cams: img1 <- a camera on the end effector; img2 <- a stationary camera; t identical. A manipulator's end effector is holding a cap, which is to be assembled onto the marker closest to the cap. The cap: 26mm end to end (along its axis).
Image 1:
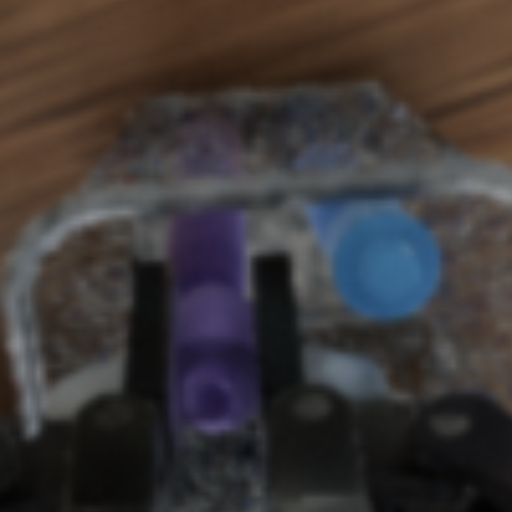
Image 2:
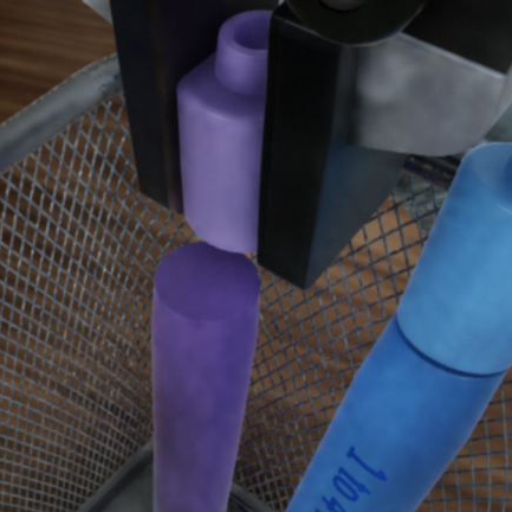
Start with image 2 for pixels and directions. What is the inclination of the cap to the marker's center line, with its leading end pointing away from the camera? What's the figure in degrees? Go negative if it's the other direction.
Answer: 0

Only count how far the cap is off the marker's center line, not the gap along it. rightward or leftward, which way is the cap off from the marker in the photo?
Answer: rightward

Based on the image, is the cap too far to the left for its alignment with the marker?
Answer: No

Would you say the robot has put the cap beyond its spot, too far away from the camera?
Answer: Yes

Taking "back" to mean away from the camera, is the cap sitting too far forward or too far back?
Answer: too far back

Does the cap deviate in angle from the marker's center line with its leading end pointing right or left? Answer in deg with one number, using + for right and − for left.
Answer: +1
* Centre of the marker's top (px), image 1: (203, 306)
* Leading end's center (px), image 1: (215, 321)
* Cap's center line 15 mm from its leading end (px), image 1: (214, 365)
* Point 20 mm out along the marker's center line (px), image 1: (203, 360)
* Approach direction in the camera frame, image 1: [0.04, -0.34, 0.94]
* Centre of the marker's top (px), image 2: (207, 279)
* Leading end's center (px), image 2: (243, 211)
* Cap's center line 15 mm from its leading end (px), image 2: (253, 118)
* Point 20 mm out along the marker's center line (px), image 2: (217, 176)
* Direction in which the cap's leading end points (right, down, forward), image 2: [0.08, 0.58, 0.81]
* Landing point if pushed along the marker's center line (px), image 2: (234, 273)
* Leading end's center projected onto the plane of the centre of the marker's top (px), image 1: (214, 289)

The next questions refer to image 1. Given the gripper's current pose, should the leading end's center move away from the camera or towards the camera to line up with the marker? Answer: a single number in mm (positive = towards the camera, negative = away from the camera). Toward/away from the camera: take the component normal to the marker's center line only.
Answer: -3.5

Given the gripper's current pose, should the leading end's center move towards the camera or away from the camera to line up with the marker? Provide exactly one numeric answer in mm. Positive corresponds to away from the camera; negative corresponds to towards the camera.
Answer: +3.5
